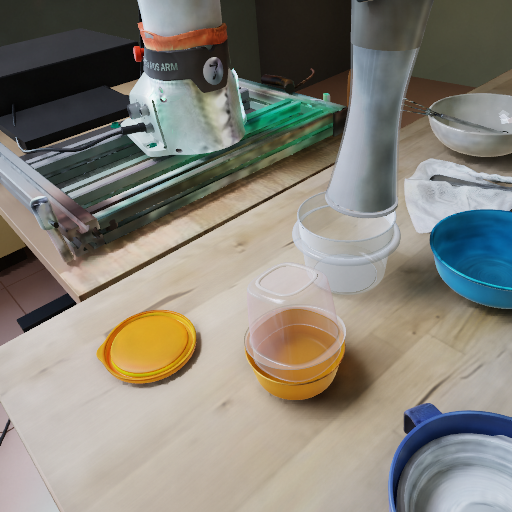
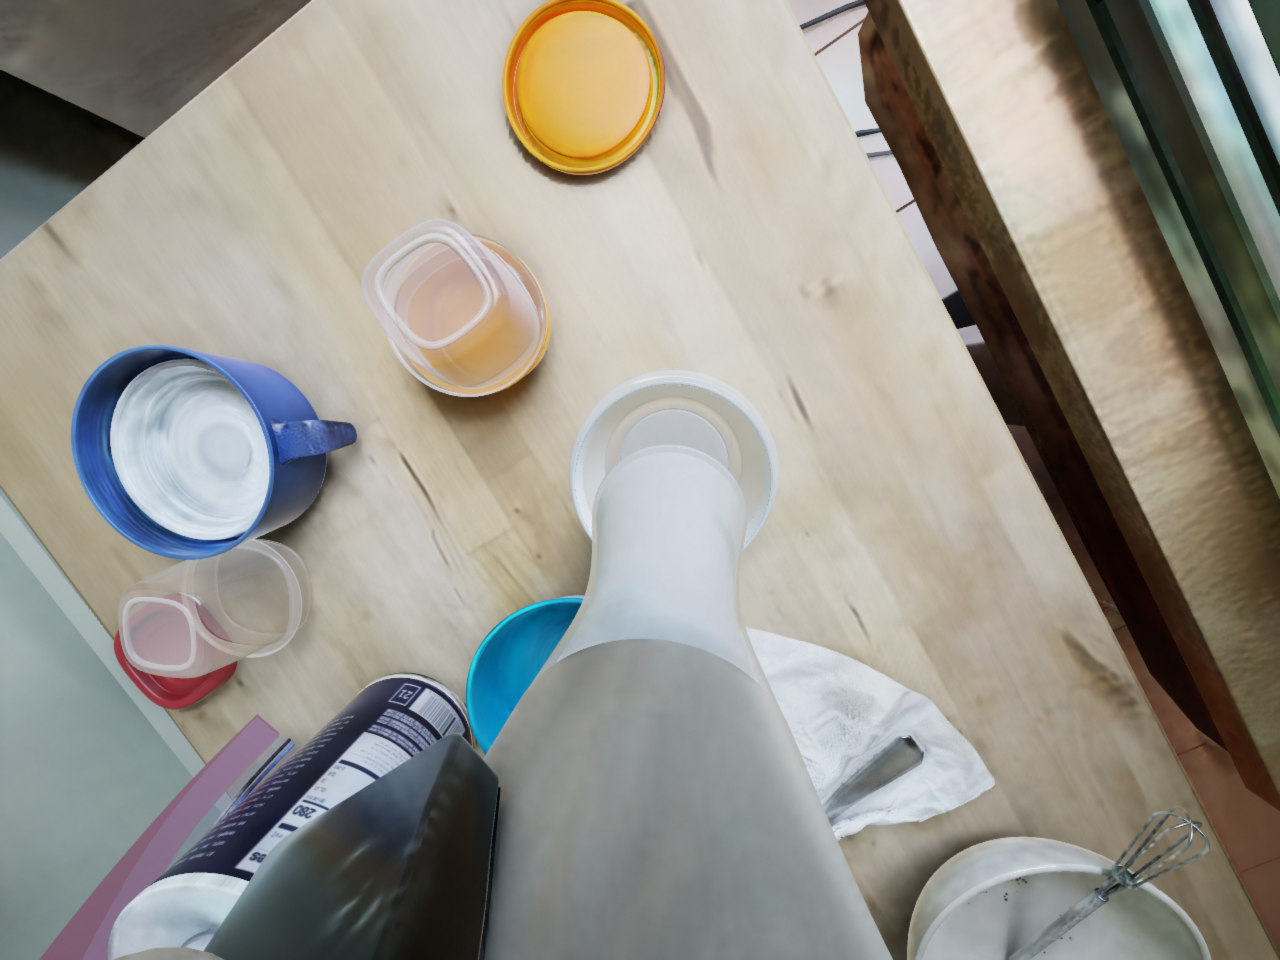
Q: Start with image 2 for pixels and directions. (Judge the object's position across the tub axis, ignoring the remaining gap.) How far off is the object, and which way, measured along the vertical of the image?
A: 13.1 mm toward the bottom
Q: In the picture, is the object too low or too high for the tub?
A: It's too low in the picture.
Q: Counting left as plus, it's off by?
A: 0.8 mm
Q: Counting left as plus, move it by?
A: -0.8 mm
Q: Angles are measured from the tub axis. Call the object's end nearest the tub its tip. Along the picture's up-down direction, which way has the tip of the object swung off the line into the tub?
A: Upward
